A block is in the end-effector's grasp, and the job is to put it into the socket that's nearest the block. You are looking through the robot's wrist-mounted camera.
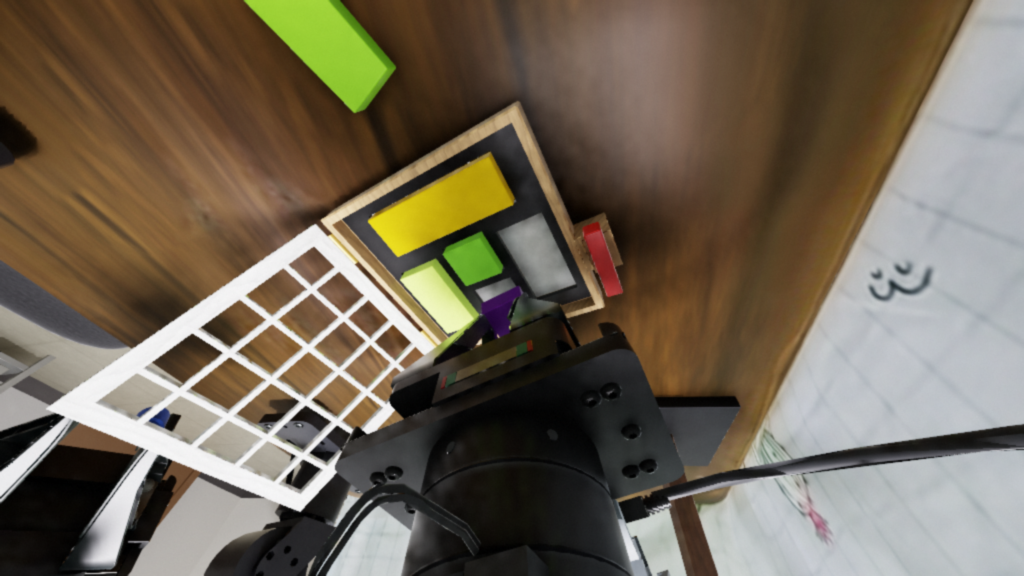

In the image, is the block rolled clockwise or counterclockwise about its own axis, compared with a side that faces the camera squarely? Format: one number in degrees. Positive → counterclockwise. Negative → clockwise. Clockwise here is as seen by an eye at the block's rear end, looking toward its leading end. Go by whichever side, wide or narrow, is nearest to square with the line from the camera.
21

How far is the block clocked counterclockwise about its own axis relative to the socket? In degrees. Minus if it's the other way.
0

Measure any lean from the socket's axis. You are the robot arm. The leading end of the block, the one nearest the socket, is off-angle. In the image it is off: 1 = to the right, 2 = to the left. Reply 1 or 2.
2

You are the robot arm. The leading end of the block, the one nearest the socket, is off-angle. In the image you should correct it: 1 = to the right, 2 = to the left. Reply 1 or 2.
1

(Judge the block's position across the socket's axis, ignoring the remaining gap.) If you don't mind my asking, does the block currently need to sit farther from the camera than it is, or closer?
farther

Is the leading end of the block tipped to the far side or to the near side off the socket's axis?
Far side

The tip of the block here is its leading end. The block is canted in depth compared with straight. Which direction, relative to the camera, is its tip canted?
Away from the camera

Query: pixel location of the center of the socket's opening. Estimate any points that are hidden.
(501, 299)

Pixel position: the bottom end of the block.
(509, 308)

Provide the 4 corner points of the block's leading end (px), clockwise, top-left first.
(480, 303), (518, 284), (536, 313), (500, 329)

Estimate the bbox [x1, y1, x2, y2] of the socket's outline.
[472, 276, 529, 319]

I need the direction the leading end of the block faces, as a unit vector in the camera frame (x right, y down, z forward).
[-0.11, -0.59, 0.80]

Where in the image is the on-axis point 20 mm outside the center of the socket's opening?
(498, 319)

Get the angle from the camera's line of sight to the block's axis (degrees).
41

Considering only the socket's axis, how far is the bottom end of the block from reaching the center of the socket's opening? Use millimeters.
15 mm

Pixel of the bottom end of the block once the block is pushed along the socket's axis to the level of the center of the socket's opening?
(511, 293)
